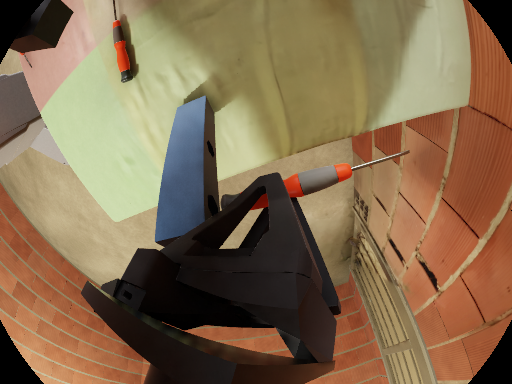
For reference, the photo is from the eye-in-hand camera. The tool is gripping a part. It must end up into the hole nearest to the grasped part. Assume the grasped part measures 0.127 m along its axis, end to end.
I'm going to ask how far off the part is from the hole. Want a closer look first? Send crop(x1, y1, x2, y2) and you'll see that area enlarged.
crop(190, 150, 310, 270)
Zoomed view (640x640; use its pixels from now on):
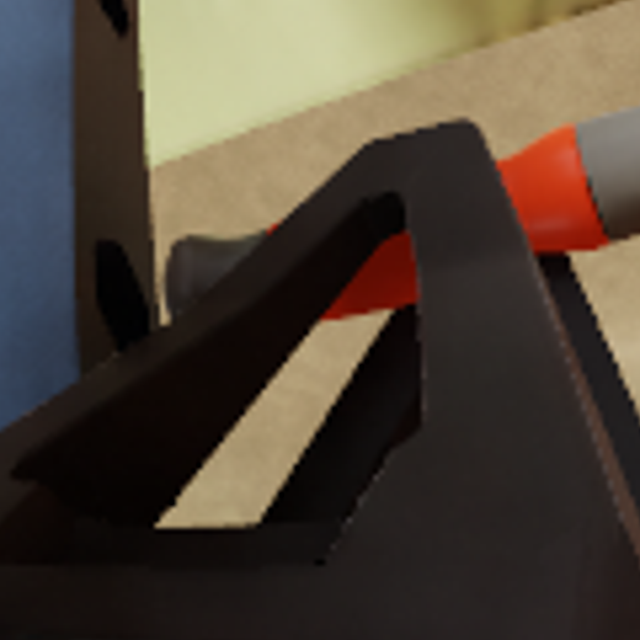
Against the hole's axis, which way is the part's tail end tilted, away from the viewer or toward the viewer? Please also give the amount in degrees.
Toward, 12°
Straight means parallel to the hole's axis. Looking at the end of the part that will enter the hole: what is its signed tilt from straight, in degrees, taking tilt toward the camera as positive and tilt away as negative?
-12°
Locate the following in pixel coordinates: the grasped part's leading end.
[185, 303]
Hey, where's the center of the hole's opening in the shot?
[123, 303]
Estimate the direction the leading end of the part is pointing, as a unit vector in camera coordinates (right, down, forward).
[-0.91, 0.28, 0.31]
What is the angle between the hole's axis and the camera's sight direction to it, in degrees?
71°
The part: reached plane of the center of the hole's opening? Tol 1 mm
No
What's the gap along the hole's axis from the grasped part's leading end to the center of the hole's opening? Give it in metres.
0.0080 m
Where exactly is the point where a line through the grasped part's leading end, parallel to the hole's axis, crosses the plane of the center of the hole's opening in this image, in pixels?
[128, 320]
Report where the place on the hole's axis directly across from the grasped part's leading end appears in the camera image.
[180, 286]
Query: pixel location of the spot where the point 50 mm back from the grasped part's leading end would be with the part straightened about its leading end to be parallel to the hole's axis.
[566, 192]
